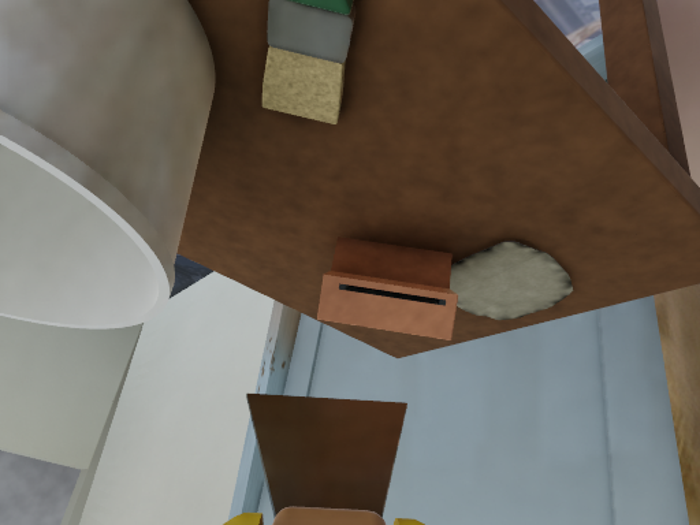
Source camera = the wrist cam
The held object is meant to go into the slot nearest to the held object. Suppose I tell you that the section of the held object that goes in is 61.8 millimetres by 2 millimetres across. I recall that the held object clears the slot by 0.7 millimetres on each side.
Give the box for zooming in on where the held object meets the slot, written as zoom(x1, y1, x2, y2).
zoom(270, 215, 580, 525)
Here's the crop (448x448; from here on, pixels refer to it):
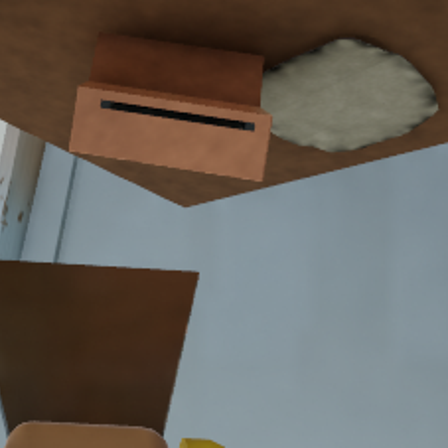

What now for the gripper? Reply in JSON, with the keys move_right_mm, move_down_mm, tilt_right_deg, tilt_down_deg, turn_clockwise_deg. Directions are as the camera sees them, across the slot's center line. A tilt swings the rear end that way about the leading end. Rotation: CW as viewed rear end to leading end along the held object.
{"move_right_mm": 27.0, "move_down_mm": -27.1, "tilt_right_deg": -6, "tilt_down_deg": -1, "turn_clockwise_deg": 4}
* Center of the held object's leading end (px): (83, 267)
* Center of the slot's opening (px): (177, 115)
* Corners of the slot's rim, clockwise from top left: (110, 101), (246, 122), (244, 129), (109, 108)
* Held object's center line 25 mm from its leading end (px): (83, 297)
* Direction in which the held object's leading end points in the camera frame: [-0.04, -0.04, 1.00]
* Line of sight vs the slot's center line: 5 degrees
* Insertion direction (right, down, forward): [0.06, -0.03, 1.00]
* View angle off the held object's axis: 16 degrees

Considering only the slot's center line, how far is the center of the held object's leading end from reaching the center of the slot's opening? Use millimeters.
Can't tell exactly when looking along the axis: about 134 to 172 mm. A look from the side would help.
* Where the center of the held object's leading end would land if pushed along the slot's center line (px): (118, 173)
